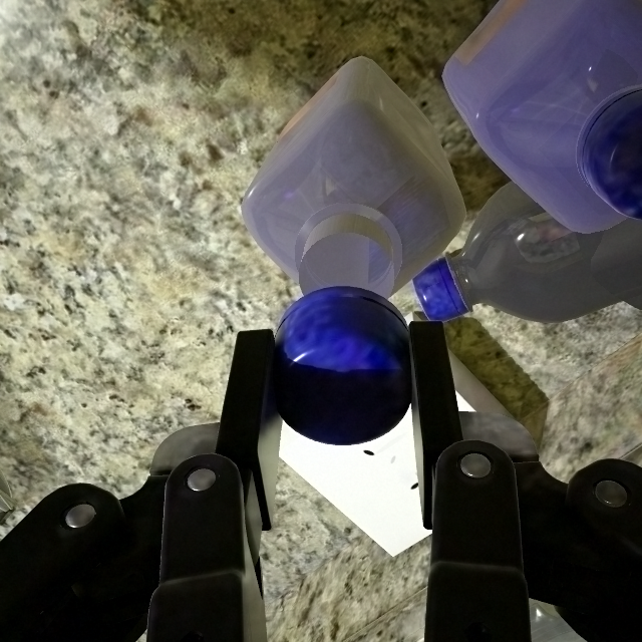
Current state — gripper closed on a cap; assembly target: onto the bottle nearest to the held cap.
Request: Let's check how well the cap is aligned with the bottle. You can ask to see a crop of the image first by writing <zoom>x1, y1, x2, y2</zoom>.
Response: <zoom>220, 210, 520, 510</zoom>
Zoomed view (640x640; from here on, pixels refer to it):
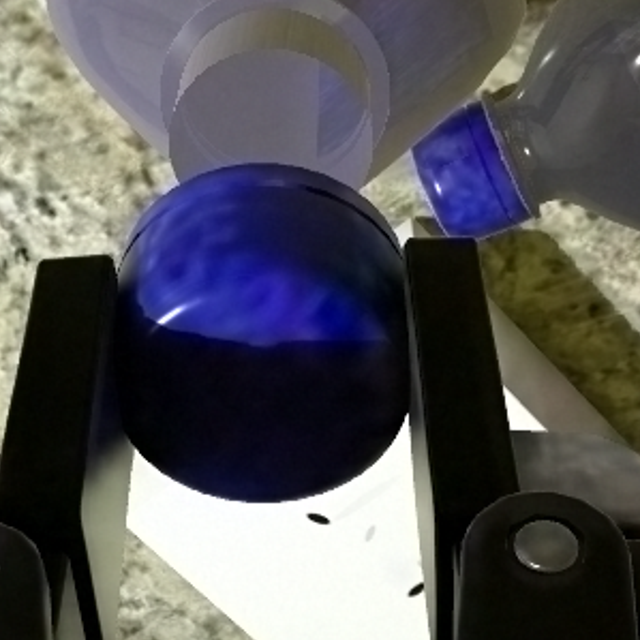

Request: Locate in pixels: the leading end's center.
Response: (262, 286)

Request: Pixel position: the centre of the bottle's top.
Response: (270, 145)

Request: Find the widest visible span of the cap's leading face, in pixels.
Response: 290

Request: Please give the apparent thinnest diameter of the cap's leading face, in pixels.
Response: 233

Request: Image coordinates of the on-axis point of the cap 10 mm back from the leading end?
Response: (261, 344)

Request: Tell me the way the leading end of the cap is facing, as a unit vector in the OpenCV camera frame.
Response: [0.04, -0.56, 0.83]

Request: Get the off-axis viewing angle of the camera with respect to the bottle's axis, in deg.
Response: 24

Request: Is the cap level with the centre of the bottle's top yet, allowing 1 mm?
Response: No

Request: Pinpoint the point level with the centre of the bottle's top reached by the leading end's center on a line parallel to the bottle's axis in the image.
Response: (271, 151)

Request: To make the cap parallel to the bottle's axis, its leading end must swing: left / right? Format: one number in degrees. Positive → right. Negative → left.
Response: 2

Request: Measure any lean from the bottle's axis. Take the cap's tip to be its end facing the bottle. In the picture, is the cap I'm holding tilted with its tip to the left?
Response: Yes

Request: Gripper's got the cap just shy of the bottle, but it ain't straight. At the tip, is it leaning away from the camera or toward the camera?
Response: Toward

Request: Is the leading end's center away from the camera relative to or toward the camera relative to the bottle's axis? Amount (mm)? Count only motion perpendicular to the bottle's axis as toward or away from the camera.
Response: 0.8 mm away

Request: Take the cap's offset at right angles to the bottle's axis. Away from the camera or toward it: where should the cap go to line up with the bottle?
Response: Toward it
